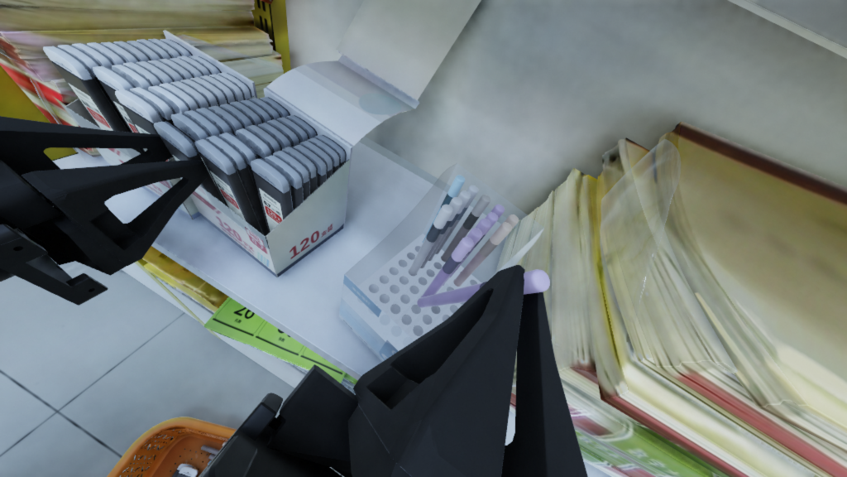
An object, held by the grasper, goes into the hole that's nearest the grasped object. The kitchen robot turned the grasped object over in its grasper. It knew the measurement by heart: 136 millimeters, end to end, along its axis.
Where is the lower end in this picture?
(421, 302)
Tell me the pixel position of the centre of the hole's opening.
(416, 308)
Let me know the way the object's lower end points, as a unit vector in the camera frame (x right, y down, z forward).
[-0.35, 0.30, 0.89]
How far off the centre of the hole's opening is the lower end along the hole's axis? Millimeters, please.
15 mm
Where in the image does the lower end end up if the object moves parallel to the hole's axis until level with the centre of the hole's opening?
(416, 309)
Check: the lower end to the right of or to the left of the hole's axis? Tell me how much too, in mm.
0 mm
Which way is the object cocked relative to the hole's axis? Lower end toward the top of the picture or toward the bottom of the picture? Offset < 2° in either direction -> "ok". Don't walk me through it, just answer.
up
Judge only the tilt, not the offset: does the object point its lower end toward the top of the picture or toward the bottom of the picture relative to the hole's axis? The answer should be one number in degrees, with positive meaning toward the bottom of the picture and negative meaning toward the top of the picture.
-19
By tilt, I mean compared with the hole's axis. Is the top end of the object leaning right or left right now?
Right
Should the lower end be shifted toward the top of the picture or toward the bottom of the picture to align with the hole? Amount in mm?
0 mm
